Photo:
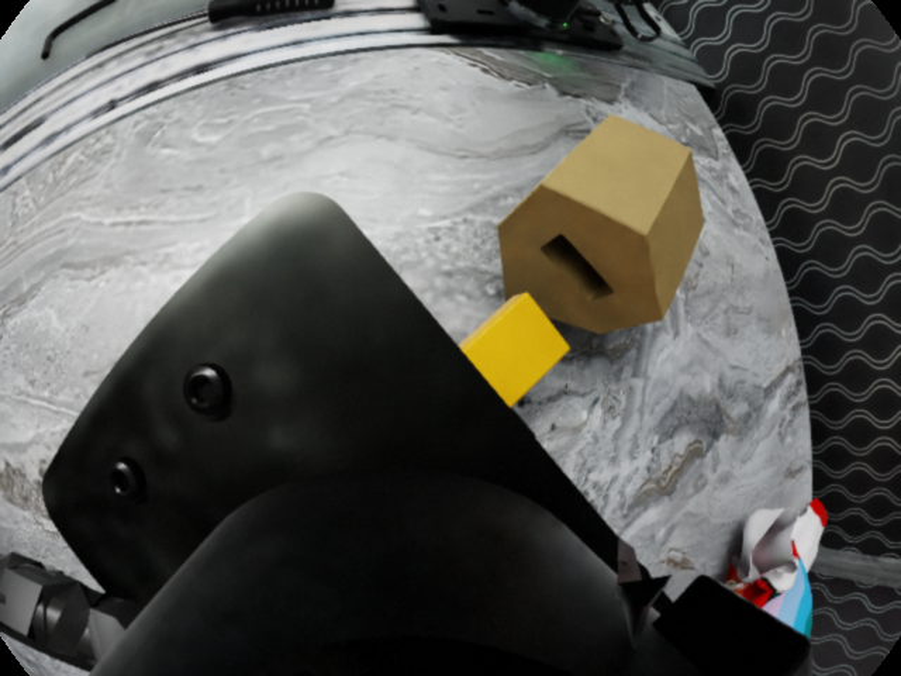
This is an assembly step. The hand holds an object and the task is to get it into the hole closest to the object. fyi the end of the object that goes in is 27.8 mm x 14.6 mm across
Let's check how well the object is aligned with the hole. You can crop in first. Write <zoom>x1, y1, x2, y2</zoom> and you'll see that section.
<zoom>440, 150, 710, 420</zoom>
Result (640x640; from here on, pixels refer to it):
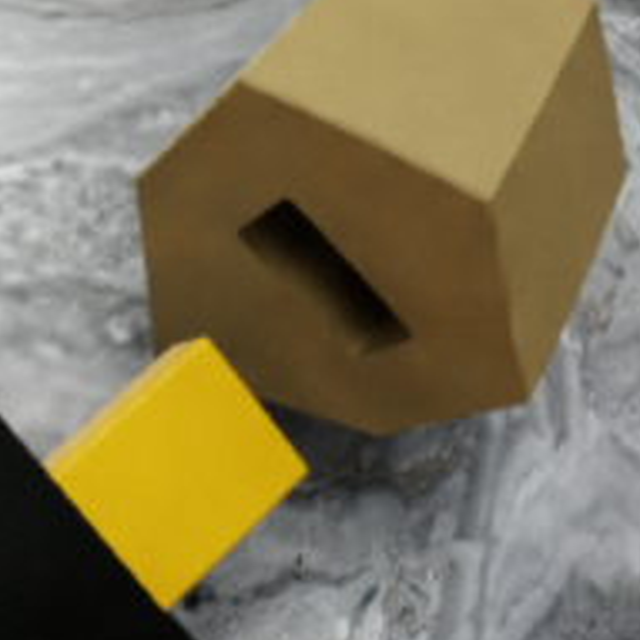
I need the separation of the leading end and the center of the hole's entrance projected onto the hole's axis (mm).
17.1 mm
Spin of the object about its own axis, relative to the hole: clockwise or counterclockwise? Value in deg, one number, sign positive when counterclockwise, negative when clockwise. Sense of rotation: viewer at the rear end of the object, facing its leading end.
-1
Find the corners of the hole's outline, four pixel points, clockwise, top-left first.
(233, 232), (287, 196), (416, 338), (354, 359)
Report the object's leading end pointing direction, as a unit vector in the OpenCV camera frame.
[0.74, -0.66, 0.14]
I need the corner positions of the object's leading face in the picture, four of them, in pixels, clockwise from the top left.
(173, 343), (206, 333), (313, 471), (271, 469)
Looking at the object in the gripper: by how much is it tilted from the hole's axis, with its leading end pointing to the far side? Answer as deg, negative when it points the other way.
-7
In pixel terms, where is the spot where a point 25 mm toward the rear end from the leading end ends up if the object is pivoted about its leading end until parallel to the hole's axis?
(152, 523)
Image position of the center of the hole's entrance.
(323, 283)
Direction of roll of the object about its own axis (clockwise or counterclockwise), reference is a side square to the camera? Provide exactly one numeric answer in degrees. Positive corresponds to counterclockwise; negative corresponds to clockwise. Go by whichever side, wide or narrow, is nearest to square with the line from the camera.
-15
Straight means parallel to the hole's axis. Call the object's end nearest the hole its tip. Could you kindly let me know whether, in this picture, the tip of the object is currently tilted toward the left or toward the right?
The tip is tilted toward the right.
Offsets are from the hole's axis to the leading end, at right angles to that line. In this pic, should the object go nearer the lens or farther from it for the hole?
Nearer
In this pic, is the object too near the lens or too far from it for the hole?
Too far
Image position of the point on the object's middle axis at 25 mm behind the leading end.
(130, 510)
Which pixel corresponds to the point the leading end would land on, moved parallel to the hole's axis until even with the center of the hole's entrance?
(294, 333)
